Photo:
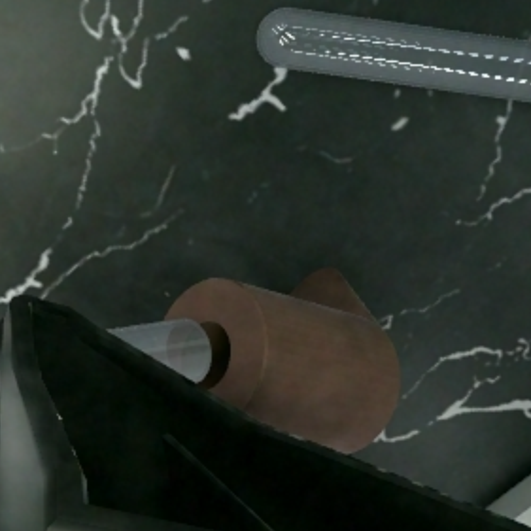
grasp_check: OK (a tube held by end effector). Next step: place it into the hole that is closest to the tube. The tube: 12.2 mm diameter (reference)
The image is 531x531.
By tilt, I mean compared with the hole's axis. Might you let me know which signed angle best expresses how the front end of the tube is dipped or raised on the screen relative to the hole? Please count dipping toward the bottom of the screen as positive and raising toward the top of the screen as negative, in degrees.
-16°

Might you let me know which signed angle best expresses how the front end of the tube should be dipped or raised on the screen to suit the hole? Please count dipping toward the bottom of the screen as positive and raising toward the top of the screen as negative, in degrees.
+16°

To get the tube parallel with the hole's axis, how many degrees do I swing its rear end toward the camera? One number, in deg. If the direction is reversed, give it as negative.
-5

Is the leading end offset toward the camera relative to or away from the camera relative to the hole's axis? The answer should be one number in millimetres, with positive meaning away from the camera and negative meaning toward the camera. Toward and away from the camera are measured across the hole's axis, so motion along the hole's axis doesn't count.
0.4
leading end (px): (186, 351)
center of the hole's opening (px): (205, 355)
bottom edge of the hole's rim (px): (197, 390)
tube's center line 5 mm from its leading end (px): (167, 354)
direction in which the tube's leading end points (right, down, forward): [0.75, -0.13, 0.65]
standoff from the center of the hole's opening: 4.4 mm
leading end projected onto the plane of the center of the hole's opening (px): (203, 354)
